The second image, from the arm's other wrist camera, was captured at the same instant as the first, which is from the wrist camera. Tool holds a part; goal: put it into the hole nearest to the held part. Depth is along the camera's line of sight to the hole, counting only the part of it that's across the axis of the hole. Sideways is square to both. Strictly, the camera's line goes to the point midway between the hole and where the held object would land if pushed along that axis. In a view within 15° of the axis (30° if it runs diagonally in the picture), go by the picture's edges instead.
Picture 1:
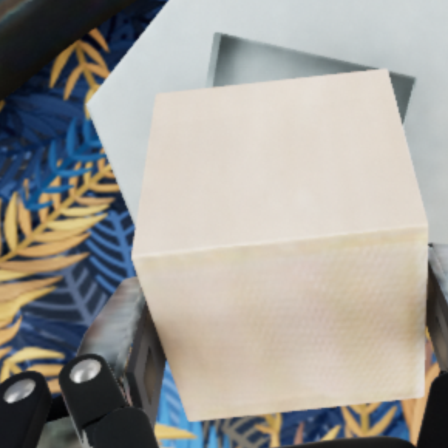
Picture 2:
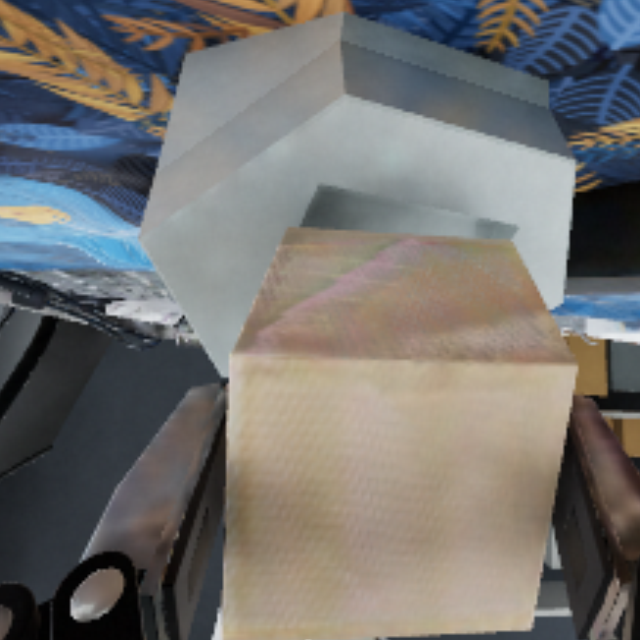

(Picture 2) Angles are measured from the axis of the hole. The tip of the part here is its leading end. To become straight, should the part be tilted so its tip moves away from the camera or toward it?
It should be tilted so its tip moves toward the camera.
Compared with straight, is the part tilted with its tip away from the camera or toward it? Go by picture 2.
It's tilted with its tip away from the camera.
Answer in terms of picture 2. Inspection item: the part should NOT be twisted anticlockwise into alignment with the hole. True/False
True
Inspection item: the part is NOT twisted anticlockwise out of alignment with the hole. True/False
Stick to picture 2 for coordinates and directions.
False
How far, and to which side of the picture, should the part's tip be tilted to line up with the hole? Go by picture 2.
3° to the left
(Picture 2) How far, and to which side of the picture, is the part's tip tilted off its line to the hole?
3° to the right
